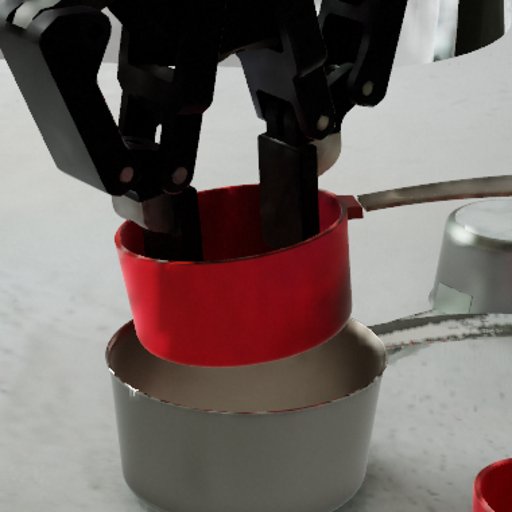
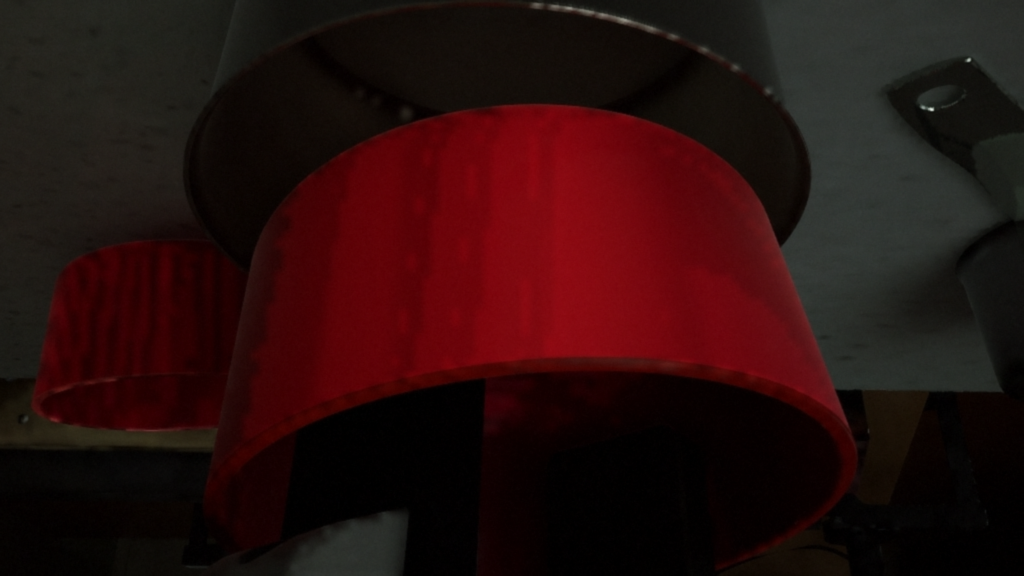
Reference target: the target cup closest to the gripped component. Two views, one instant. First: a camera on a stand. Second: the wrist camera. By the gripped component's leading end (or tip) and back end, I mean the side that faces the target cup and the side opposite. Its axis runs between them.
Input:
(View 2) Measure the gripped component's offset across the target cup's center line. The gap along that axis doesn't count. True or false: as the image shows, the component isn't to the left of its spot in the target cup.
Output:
True
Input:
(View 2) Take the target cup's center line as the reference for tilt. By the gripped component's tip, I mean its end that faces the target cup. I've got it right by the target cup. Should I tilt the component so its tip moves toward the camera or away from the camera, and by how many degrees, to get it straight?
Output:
Tip toward the camera, 8°
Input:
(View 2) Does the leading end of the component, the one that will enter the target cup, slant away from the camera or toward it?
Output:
away
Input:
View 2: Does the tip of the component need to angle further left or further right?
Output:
Further right
